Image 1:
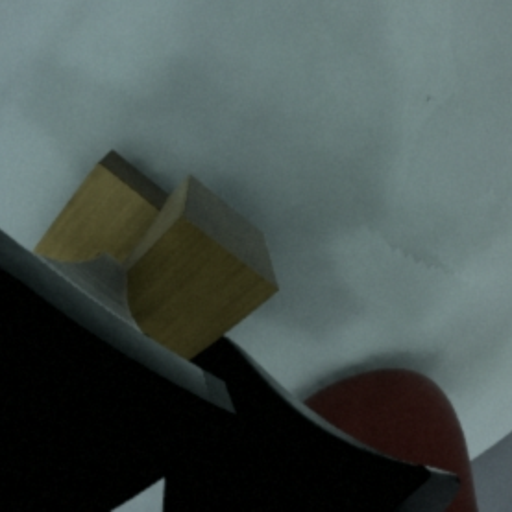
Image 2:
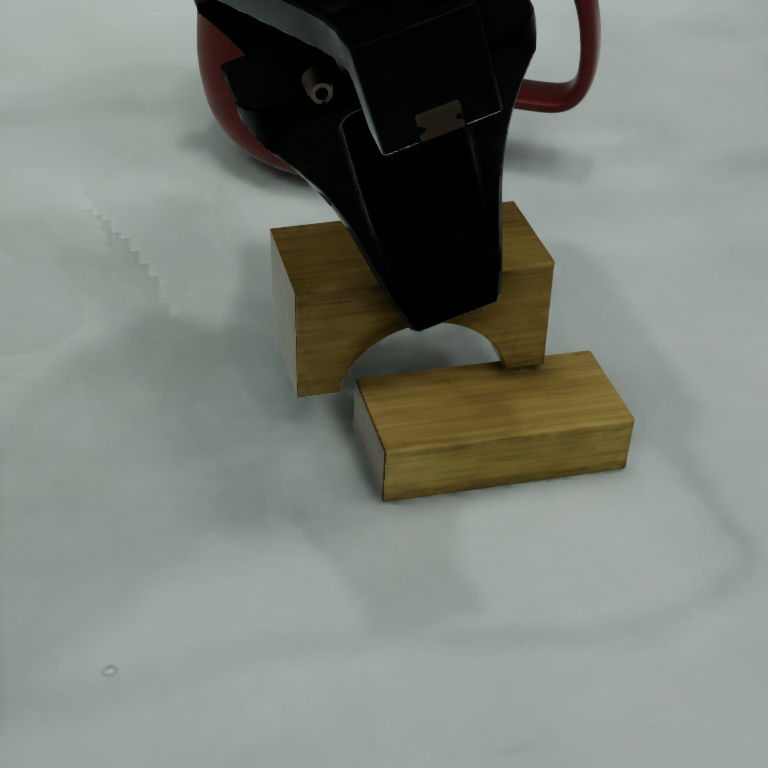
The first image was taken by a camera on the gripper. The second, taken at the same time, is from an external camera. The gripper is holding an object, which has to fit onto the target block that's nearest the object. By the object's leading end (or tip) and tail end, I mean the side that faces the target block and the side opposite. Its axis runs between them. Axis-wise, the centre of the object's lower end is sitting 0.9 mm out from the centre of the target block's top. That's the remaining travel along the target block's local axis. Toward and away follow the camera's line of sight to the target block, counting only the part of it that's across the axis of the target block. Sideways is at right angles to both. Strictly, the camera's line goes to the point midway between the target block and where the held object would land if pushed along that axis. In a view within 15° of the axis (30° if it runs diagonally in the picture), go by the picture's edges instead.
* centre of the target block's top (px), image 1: [83, 253]
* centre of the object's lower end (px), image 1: [164, 269]
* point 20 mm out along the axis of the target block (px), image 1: [60, 289]
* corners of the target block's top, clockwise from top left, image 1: [97, 160], [174, 221], [75, 321], [14, 275]
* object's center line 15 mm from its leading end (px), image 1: [157, 298]
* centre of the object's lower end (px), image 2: [406, 345]
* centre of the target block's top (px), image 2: [493, 397]
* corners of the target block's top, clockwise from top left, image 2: [353, 376], [591, 347], [637, 419], [384, 453]
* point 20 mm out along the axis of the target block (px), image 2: [502, 324]
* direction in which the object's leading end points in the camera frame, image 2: [-0.02, 0.80, 0.60]
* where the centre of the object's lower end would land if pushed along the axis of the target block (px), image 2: [406, 348]
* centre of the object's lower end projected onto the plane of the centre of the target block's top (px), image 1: [164, 268]
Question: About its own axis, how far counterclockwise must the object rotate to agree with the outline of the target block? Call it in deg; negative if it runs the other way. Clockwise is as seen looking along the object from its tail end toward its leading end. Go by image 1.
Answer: 0
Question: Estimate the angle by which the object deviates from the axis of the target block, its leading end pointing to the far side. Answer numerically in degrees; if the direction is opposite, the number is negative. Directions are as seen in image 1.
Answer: 1
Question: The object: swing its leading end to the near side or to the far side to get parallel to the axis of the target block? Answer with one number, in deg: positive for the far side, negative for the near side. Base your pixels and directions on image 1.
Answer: -1
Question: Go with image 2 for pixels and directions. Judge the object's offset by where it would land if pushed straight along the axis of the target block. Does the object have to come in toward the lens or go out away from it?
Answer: in
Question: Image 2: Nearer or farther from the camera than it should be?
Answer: farther
